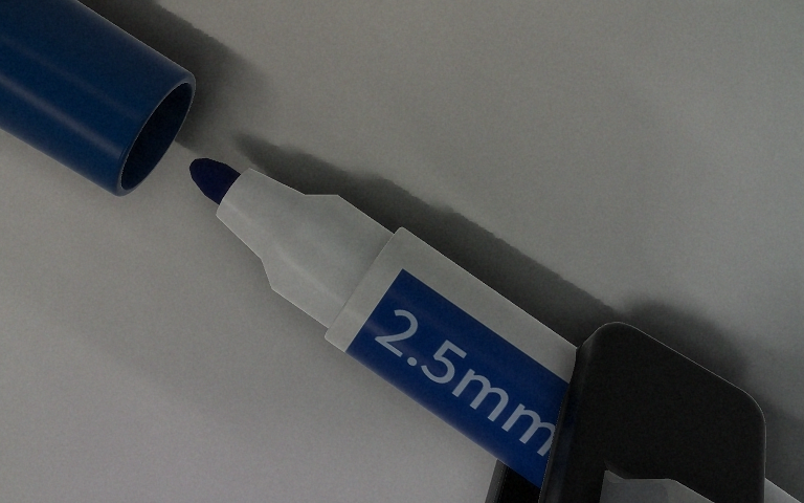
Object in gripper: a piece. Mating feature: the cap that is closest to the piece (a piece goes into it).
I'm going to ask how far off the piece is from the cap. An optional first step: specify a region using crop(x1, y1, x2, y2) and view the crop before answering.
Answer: crop(0, 0, 390, 390)
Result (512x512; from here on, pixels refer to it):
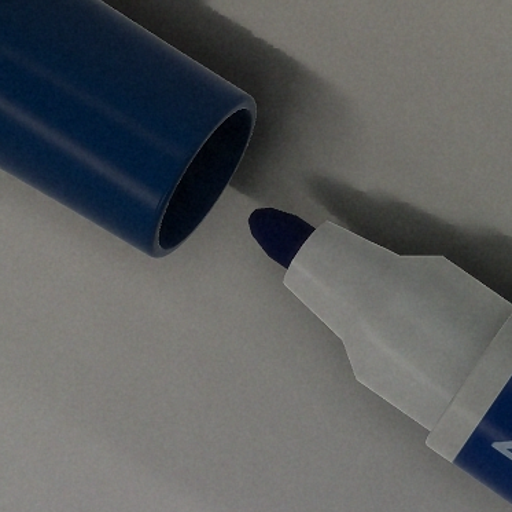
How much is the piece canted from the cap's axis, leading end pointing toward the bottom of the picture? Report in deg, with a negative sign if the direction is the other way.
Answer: -3
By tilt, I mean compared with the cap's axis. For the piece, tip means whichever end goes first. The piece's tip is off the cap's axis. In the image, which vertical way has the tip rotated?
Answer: Up
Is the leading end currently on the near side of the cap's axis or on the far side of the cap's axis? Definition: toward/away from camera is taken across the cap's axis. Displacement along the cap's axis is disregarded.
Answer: far side
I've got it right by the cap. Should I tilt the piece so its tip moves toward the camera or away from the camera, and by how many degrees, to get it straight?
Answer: Tip toward the camera, 2°
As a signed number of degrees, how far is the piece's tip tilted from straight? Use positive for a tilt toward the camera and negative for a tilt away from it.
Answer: -2°
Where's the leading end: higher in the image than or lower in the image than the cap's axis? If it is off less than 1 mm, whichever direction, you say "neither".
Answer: neither
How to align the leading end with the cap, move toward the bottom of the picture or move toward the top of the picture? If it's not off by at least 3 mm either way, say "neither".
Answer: neither
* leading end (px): (250, 213)
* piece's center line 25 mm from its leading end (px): (484, 376)
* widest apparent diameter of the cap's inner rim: 161 px
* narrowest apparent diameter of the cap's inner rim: 41 px
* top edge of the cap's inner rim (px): (248, 110)
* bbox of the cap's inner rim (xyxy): [159, 109, 251, 248]
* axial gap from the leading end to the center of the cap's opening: 4.2 mm
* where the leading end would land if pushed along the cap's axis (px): (209, 188)
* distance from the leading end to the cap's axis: 2.8 mm
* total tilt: 4°
